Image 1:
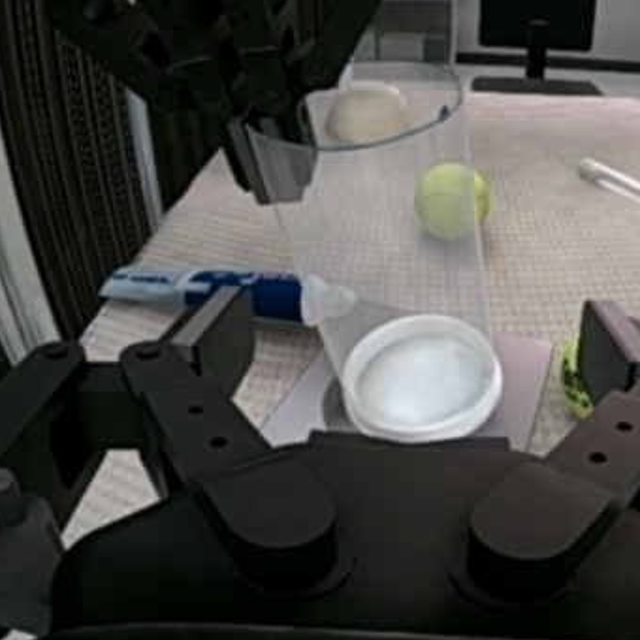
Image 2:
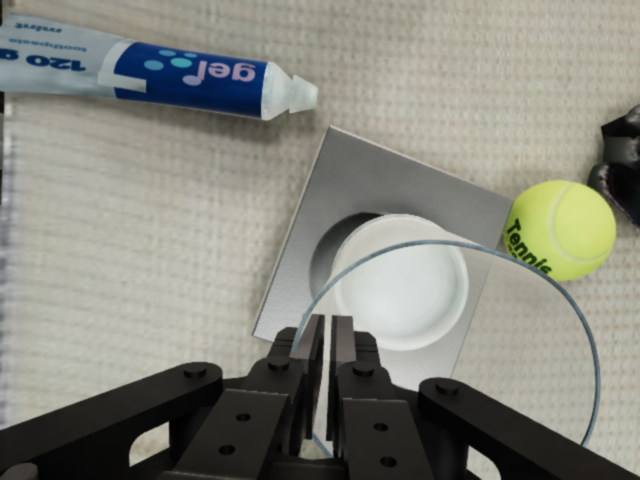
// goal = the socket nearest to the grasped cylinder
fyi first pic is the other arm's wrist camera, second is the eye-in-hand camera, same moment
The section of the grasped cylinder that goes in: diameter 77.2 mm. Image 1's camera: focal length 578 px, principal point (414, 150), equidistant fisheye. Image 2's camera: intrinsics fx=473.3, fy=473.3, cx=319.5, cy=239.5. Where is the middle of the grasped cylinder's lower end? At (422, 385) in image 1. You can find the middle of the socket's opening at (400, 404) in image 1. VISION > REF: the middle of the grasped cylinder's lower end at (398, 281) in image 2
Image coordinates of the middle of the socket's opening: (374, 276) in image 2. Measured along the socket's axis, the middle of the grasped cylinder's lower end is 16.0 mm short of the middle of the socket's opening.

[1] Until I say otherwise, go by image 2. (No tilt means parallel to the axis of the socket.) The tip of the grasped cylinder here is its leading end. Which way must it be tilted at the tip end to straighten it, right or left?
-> left
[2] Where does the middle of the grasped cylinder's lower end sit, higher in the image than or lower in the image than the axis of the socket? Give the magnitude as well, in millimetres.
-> lower, 1.4 mm
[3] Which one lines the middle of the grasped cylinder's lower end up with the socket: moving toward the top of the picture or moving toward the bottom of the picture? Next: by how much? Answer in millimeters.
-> up, 1.4 mm
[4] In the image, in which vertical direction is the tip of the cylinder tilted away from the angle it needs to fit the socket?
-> Up
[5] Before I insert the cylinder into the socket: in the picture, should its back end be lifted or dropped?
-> Lifted
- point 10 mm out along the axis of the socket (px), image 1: (400, 391)
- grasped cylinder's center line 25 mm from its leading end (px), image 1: (414, 352)
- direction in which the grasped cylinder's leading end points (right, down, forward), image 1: [0.15, 0.87, 0.47]
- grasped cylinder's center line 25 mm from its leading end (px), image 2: (402, 290)
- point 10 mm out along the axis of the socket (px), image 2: (377, 278)
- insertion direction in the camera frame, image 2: [-0.11, -0.01, 0.99]
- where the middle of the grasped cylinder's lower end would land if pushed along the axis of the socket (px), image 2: (391, 278)
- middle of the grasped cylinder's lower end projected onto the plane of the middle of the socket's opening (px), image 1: (421, 406)
